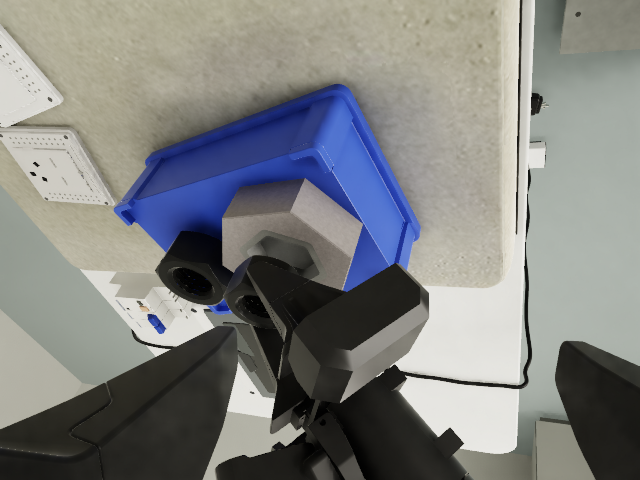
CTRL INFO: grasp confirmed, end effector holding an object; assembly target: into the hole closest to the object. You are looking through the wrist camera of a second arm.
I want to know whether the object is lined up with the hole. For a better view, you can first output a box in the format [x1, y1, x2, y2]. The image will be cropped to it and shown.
[210, 170, 370, 330]
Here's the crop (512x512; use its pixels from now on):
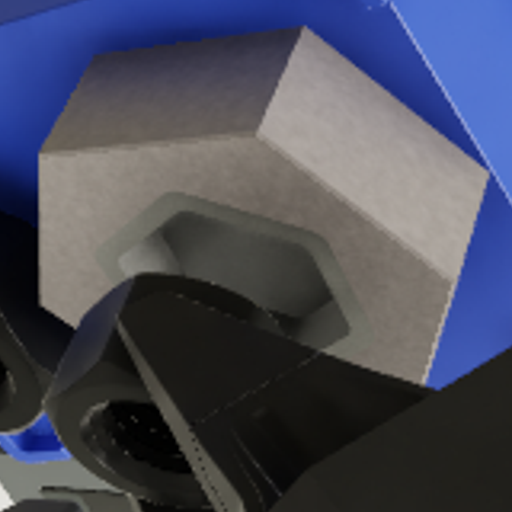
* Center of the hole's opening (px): (234, 296)
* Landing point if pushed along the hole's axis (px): (219, 289)
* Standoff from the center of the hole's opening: 13.8 mm

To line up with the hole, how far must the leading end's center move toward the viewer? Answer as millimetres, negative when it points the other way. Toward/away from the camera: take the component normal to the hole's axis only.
-0.1
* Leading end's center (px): (197, 340)
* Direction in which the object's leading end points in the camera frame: [0.24, -0.72, 0.65]
